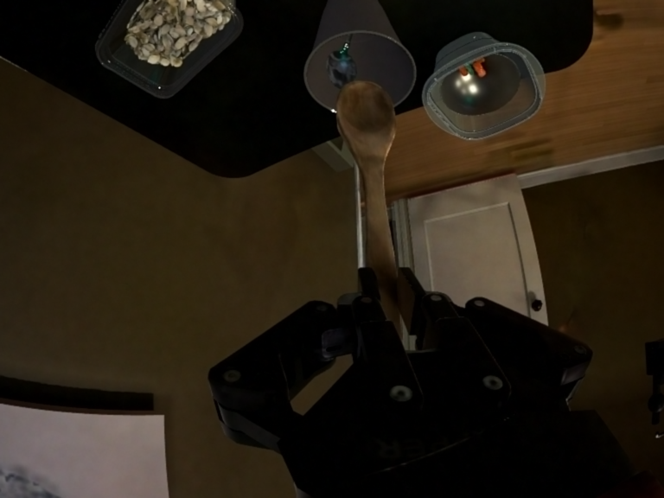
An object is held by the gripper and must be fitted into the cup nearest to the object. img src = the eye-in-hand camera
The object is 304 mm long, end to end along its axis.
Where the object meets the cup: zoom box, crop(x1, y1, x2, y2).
crop(250, 0, 500, 250)
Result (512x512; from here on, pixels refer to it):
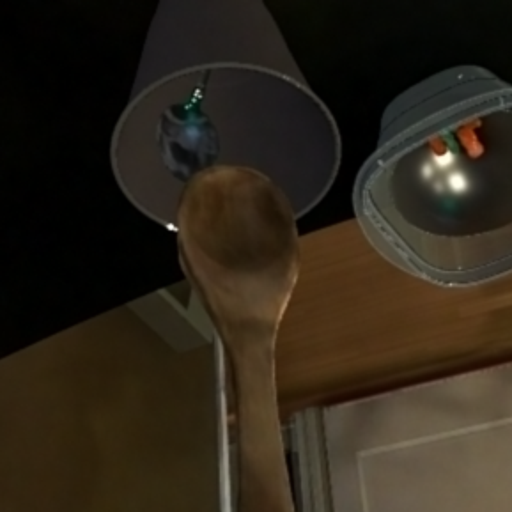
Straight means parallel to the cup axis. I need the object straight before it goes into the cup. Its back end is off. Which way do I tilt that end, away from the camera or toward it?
Away from the camera.
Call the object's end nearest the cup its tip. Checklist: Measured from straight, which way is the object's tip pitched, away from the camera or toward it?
The tip is pitched 2° away from the camera.
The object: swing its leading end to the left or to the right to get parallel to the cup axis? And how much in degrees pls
Right, 1 degree
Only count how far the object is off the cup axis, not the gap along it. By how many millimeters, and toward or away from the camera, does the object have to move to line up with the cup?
4.4 mm toward the camera.
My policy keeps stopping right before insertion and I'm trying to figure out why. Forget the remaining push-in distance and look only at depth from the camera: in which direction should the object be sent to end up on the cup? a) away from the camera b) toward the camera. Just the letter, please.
b
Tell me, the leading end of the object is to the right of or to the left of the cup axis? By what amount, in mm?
Right, 1.0 mm
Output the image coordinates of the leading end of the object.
[230, 170]
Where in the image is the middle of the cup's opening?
[226, 161]
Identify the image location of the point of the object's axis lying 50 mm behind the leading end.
[239, 249]
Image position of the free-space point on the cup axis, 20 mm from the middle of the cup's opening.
[229, 191]
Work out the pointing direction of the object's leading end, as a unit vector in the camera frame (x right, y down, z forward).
[-0.01, -0.93, 0.38]
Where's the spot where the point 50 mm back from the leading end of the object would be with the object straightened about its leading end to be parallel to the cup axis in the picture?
[238, 252]
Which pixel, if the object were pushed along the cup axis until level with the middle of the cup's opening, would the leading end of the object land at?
[230, 168]
